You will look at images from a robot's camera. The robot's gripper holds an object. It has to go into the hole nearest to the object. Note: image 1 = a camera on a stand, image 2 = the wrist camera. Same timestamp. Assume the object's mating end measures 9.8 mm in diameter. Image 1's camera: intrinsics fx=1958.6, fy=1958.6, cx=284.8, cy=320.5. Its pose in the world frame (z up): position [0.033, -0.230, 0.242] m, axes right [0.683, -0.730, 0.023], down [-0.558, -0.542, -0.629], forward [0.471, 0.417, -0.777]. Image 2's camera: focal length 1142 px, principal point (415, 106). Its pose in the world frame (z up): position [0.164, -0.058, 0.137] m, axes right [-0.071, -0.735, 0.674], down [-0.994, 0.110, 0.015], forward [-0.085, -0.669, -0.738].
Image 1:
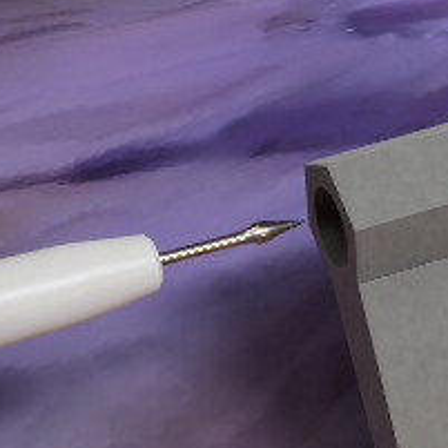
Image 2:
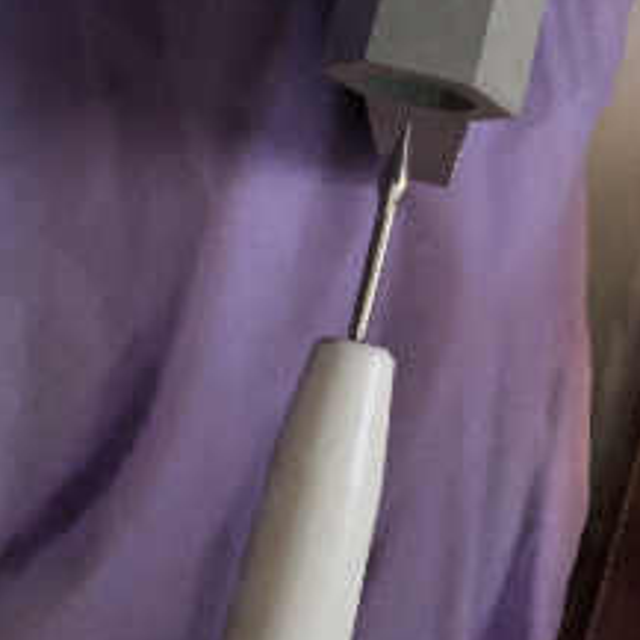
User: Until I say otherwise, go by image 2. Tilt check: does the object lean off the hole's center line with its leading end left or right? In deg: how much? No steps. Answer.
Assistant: left, 1°
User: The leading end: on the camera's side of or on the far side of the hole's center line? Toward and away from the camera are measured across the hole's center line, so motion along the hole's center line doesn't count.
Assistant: camera's side
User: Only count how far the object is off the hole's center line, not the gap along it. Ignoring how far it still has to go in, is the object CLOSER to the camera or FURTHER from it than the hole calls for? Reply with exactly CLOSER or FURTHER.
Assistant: CLOSER
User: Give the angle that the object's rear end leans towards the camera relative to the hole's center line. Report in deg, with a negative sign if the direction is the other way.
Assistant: 1
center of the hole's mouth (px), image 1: (330, 227)
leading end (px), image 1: (304, 220)
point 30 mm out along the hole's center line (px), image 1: (99, 295)
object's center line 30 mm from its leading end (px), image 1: (71, 284)
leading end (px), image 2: (407, 121)
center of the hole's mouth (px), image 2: (417, 93)
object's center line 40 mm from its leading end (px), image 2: (296, 600)
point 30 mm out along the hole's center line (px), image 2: (332, 432)
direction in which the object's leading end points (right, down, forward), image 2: [0.22, -0.95, 0.22]
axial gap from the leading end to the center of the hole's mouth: 3 mm
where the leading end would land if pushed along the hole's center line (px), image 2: (416, 89)
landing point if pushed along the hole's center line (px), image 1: (327, 214)
